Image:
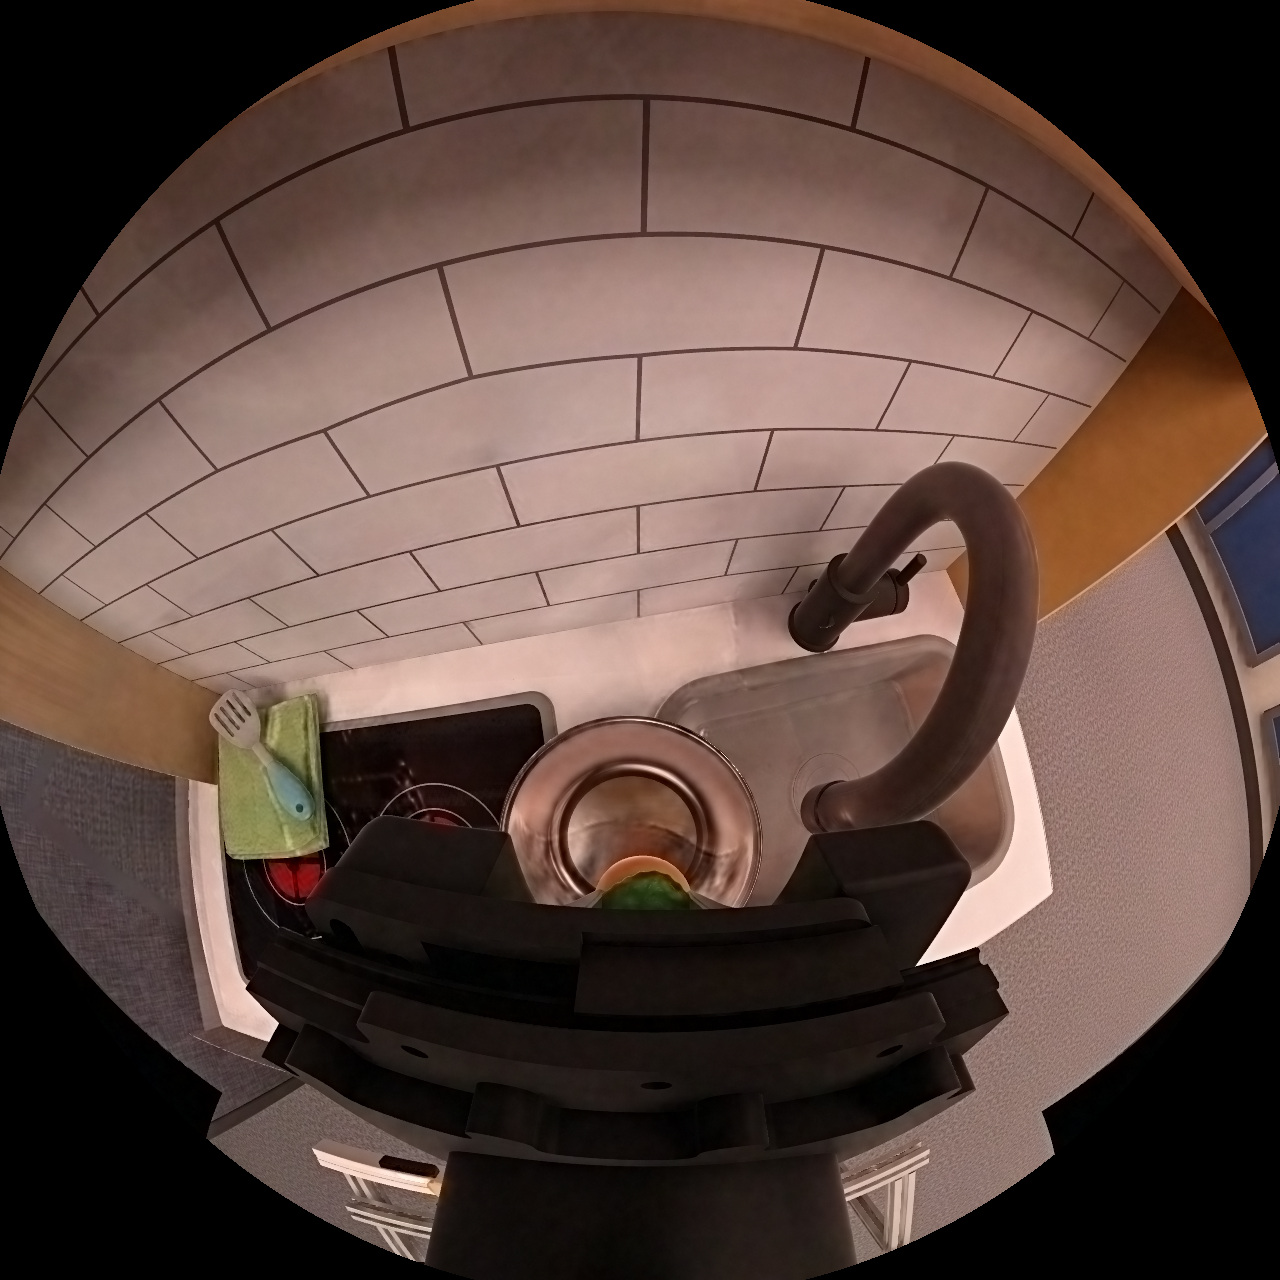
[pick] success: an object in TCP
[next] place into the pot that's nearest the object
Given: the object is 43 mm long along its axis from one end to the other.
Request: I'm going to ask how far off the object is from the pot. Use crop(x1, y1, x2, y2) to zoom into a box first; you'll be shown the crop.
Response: crop(400, 490, 1000, 1090)
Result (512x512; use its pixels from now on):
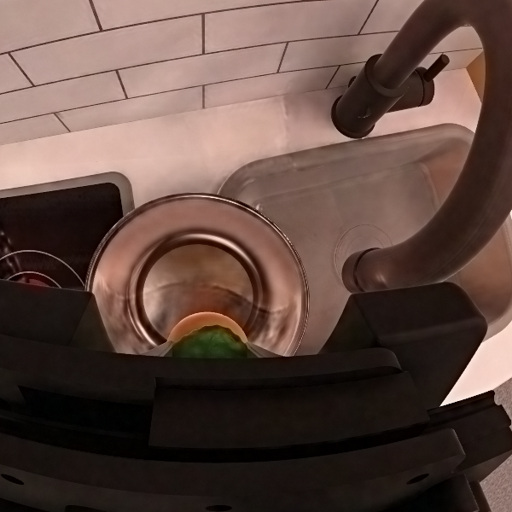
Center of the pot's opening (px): (195, 301)
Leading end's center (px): (207, 348)
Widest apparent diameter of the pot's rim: 215 px
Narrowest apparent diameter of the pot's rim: 203 px
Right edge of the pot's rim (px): (303, 297)
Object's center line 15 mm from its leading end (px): (207, 354)
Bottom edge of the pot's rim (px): (195, 403)
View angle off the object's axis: 9°

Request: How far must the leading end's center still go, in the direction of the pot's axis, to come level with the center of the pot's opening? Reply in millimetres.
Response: Unclear from nearly end-on: about 6 to 28 mm. A look from the side would help.
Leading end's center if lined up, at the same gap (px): (195, 303)
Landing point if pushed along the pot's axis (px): (206, 342)

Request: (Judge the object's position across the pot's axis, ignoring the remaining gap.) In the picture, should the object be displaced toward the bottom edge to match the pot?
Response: No

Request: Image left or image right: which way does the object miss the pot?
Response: Image right

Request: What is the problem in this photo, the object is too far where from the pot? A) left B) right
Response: B
